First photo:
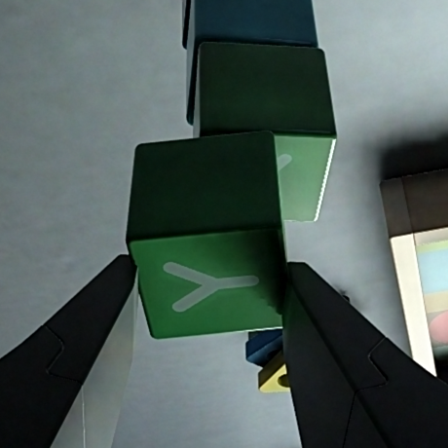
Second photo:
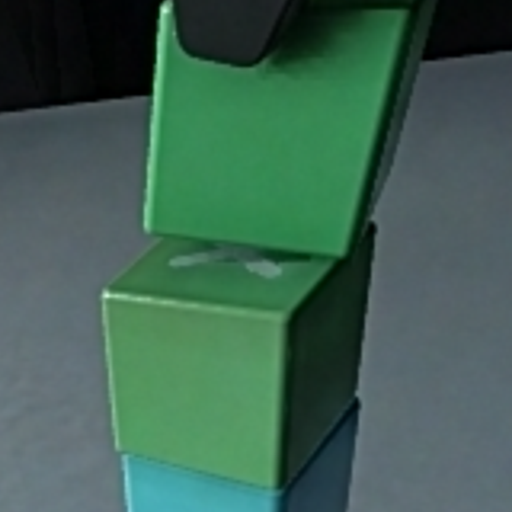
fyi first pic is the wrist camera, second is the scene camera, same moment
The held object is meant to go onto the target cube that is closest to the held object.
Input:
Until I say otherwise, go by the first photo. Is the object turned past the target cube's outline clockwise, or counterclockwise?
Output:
counterclockwise

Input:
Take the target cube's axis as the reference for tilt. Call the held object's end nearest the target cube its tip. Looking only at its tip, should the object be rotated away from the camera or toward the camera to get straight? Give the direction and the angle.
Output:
Toward the camera, 8°

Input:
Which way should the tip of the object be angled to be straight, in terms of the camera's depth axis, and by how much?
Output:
Toward the camera, 8°

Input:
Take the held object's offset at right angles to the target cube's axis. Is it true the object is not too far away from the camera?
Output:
Yes

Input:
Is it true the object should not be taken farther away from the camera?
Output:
No

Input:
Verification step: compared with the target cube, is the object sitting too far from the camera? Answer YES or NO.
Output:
NO

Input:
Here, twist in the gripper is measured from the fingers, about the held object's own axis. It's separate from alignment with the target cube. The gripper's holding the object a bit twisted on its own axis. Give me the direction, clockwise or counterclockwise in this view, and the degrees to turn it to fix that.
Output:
Clockwise, 11°

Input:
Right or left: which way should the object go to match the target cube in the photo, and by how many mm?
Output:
Right, 10.9 mm

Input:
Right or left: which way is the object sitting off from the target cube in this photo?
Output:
left
